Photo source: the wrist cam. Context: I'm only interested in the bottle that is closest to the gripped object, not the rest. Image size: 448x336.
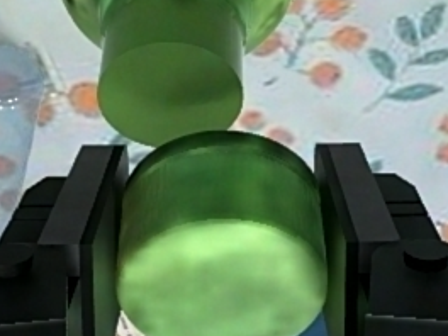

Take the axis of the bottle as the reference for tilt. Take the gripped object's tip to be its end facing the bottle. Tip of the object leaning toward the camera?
No

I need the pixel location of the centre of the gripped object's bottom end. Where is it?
(222, 203)

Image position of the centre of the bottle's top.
(170, 98)

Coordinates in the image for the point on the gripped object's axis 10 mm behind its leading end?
(222, 255)

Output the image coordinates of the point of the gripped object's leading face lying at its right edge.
(320, 205)

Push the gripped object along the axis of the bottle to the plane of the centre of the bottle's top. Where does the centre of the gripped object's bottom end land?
(222, 98)

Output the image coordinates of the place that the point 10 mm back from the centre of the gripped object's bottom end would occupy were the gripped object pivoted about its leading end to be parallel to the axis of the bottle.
(222, 258)

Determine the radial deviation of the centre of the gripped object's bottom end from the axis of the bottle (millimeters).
8.9
